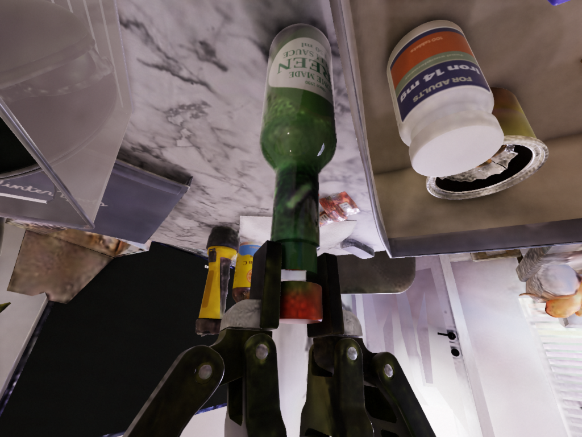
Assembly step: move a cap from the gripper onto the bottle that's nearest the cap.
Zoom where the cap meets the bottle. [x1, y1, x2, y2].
[230, 240, 330, 340]
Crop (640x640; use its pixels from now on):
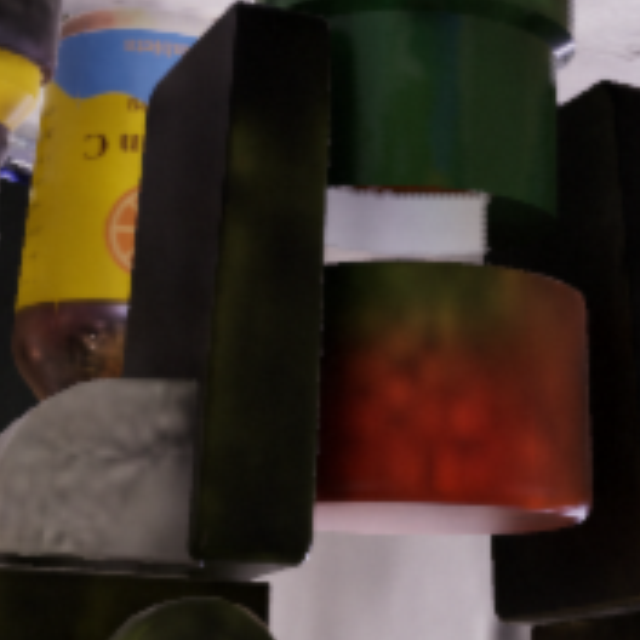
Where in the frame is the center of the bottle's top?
[407, 223]
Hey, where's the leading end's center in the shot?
[411, 298]
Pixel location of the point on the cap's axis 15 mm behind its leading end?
[408, 516]
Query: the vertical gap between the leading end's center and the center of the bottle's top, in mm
5.2 mm
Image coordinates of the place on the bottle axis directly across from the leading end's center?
[405, 294]
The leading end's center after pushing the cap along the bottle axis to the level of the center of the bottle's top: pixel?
[413, 228]
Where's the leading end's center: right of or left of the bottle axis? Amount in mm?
right, 0.4 mm
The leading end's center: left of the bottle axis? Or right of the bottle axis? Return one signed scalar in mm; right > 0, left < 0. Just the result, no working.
0.4
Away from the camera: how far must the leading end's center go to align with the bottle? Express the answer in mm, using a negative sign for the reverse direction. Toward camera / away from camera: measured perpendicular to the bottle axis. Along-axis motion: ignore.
-1.6
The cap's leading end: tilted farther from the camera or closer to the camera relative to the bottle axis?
farther
